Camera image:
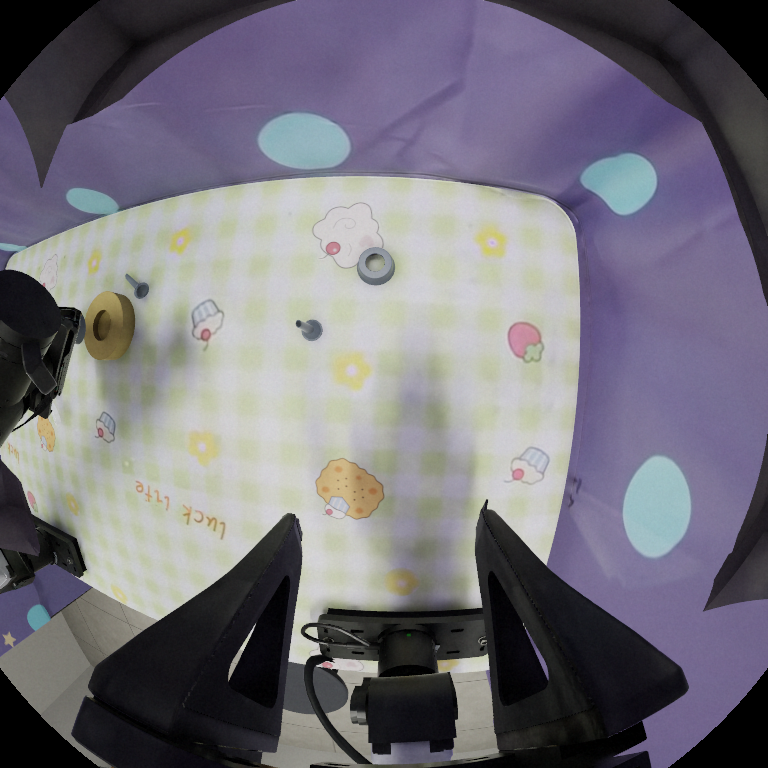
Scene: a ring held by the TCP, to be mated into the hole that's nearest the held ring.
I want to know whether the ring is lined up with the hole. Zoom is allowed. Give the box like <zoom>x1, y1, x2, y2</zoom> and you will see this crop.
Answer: <zoom>40, 280, 140, 380</zoom>
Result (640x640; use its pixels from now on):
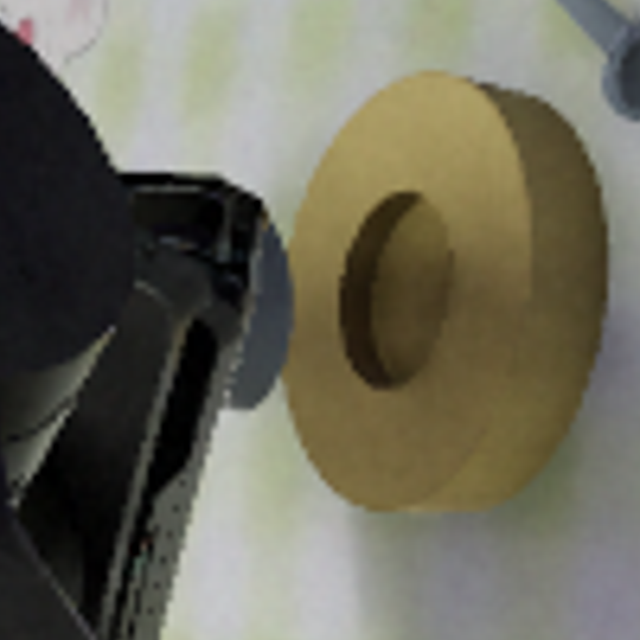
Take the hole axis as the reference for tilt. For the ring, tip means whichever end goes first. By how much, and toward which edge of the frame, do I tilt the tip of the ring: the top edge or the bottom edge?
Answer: 6.6° toward the bottom edge
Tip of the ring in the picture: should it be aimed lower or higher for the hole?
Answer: lower
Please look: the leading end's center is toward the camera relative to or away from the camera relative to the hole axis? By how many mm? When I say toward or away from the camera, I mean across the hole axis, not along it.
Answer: 2.1 mm away
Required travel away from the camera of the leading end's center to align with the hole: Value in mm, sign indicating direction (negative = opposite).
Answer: -2.1
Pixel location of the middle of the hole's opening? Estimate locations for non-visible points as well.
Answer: [393, 289]
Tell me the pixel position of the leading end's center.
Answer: [243, 308]
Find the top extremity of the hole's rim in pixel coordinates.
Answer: [409, 190]
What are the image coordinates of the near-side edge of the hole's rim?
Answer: [450, 296]
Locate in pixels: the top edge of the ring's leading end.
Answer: [249, 205]
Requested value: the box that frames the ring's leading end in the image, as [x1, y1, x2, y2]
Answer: [195, 205, 294, 412]
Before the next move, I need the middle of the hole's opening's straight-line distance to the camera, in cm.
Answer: 44.7 cm
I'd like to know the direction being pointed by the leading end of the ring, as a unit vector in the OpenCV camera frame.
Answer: [0.06, -0.16, 0.99]
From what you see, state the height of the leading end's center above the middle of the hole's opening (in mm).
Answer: 36.2
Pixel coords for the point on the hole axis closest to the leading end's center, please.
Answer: [254, 270]
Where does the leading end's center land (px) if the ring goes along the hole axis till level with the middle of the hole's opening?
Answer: [382, 324]
